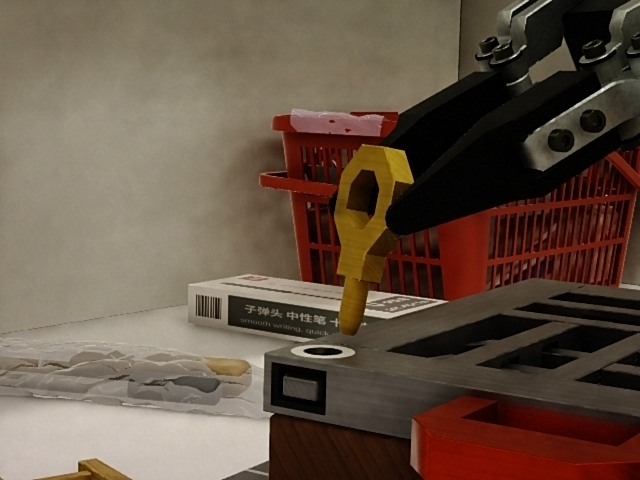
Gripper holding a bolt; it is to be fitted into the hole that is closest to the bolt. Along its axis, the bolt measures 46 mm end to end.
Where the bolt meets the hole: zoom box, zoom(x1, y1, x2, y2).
zoom(220, 210, 430, 420)
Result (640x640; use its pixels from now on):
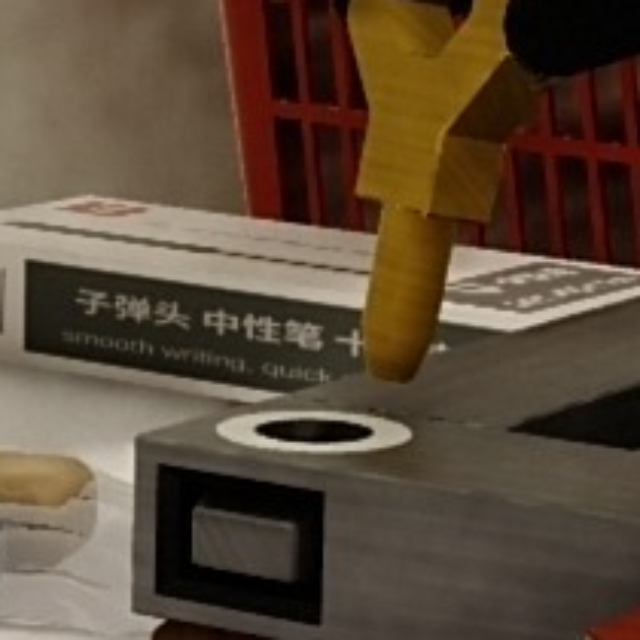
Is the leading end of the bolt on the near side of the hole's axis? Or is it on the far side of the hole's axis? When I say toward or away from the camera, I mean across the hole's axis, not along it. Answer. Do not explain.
Far side
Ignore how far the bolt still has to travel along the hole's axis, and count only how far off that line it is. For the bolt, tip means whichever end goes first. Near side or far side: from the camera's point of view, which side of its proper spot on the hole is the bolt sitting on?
Far side
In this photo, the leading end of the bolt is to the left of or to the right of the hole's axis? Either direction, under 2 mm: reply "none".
Right
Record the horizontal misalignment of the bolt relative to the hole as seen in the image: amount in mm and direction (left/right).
6 mm right
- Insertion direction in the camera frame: [-0.02, 0.99, 0.12]
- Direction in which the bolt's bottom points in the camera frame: [-0.19, 0.98, 0.04]
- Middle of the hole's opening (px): (314, 431)
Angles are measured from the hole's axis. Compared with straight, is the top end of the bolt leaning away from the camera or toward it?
Away
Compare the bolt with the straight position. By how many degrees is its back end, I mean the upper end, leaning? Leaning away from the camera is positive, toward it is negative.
+5°
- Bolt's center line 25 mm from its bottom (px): (448, 66)
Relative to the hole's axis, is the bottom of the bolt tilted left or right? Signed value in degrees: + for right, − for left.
-9
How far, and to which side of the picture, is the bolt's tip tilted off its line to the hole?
9° to the left
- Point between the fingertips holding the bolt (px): (423, 47)
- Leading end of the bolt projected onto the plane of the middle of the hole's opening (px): (388, 413)
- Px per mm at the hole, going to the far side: 2.7
